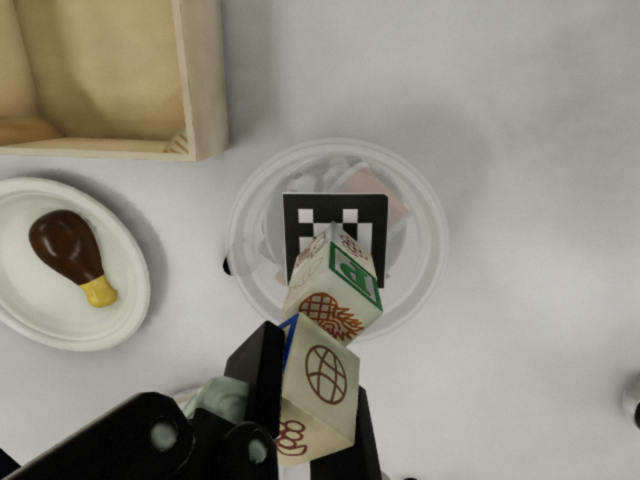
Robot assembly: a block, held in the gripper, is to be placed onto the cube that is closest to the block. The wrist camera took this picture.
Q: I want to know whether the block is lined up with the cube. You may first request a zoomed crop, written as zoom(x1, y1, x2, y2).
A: zoom(140, 180, 440, 480)
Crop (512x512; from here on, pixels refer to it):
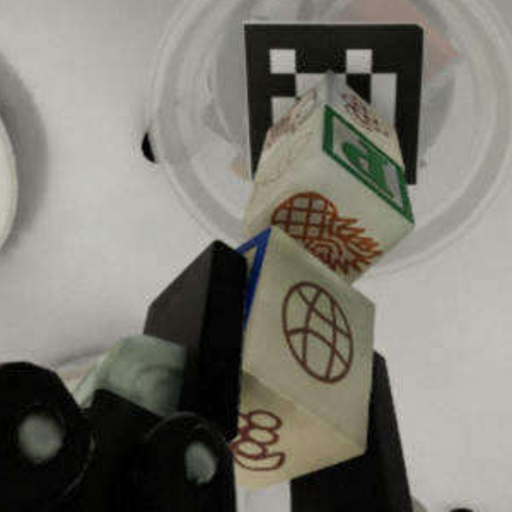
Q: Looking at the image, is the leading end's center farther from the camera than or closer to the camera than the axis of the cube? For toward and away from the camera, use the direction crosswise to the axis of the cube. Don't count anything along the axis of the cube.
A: farther
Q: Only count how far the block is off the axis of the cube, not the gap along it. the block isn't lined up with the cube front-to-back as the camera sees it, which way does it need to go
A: forward, toward the camera
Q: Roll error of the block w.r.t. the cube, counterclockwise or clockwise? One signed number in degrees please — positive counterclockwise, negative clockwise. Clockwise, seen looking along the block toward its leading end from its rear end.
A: -5.1
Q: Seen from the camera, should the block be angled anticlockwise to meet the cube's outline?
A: Yes
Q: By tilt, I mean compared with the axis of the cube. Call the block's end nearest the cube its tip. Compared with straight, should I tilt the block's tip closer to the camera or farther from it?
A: Farther from the camera.
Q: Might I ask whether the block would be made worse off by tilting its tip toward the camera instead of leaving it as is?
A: Yes
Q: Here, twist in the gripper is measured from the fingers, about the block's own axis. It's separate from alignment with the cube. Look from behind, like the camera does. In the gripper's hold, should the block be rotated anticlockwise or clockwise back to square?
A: It should be rotated anticlockwise by 2.6 degrees.
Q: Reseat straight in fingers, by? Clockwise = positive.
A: -2.6°
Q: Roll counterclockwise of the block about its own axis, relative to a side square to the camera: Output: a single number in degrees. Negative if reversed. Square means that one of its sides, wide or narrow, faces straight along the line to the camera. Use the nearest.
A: -35.2
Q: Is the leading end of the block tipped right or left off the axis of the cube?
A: right
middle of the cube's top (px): [326, 230]
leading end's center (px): [277, 293]
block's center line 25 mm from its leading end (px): [251, 411]
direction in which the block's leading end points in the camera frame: [0.14, -0.56, 0.82]
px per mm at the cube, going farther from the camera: 3.7
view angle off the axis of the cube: 33.1°
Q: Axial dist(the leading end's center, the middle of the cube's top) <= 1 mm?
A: no
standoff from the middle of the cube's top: 17.0 mm
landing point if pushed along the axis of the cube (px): [284, 245]
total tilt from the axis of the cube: 14.2°
